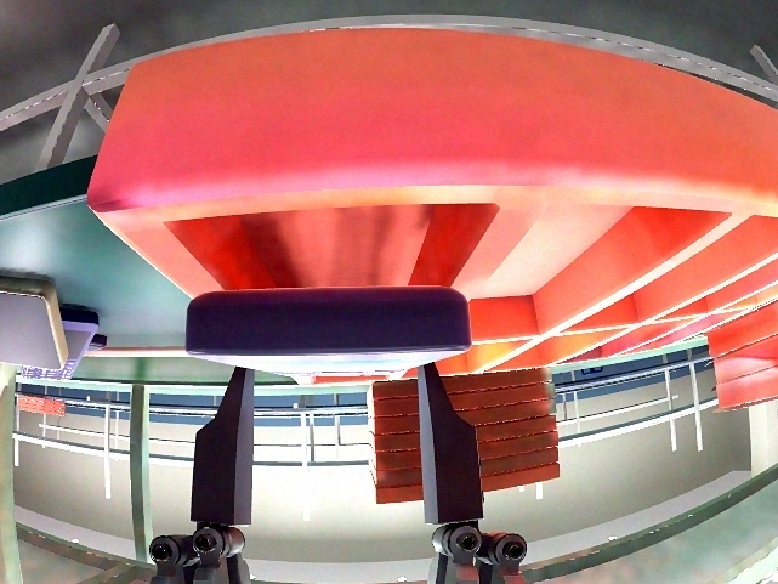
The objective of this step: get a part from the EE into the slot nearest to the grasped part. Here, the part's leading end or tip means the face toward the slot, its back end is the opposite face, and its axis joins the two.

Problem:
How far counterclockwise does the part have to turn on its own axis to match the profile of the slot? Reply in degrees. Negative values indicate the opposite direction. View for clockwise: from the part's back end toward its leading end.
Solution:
+1
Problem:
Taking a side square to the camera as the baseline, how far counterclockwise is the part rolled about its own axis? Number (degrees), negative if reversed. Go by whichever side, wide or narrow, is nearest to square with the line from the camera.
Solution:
+2
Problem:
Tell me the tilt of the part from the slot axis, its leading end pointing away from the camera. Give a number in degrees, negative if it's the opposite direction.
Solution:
-5
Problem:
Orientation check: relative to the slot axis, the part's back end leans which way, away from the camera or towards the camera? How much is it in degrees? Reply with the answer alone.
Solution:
Away, 5°
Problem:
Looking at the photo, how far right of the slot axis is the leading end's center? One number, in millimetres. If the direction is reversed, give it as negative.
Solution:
-2.7
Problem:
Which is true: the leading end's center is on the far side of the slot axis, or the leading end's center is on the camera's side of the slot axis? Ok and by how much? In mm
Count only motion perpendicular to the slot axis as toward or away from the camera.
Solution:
Far side, 0.7 mm
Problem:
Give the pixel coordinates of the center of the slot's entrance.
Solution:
[342, 312]
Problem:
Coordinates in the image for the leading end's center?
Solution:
[335, 331]
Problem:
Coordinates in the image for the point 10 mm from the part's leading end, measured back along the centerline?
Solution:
[335, 360]
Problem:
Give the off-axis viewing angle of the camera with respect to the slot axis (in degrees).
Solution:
74°
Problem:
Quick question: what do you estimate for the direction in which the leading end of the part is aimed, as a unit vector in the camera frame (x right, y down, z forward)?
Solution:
[-0.02, -0.97, 0.25]
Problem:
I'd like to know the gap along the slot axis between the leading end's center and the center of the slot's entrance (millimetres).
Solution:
6.2 mm
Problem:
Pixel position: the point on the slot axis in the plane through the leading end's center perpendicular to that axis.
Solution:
[343, 330]
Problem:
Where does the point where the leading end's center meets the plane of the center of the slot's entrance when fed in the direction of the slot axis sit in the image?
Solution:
[334, 313]
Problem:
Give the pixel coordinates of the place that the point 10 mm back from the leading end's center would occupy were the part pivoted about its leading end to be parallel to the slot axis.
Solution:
[336, 360]
